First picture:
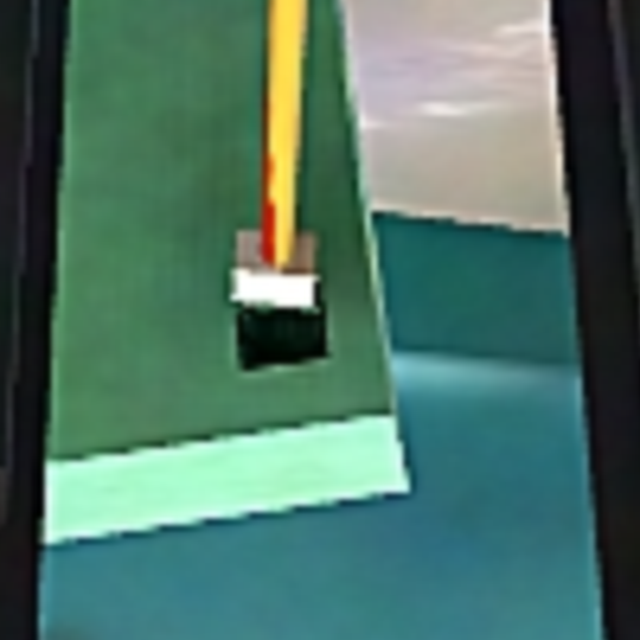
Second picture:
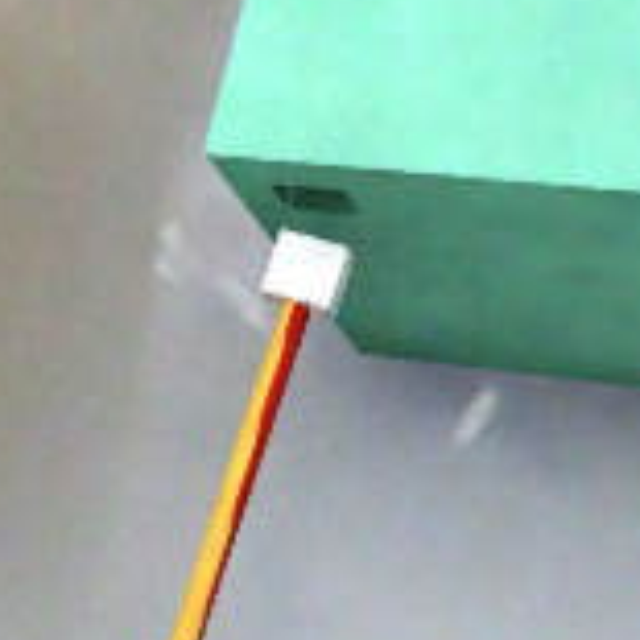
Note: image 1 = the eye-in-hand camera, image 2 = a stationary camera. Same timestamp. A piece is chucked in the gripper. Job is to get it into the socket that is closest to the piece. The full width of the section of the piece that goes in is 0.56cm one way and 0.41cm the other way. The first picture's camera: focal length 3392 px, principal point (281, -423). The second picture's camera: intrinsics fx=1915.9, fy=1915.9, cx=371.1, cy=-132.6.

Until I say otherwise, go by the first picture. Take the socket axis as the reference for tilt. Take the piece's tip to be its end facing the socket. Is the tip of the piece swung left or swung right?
It's swung left.
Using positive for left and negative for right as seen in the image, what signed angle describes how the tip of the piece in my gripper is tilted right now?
6°
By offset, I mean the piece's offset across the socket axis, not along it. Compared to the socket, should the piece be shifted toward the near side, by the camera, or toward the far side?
Toward the near side, 2.9 mm.
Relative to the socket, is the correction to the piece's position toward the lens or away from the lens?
Toward the lens
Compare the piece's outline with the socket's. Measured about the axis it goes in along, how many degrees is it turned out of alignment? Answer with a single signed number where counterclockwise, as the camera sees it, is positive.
-10 degrees
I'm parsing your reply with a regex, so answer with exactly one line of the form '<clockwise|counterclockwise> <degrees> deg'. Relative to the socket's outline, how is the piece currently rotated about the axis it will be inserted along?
clockwise 10 deg
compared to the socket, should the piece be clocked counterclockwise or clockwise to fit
counterclockwise
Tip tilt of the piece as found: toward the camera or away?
As found, the tip is tilted 3° away from the camera.
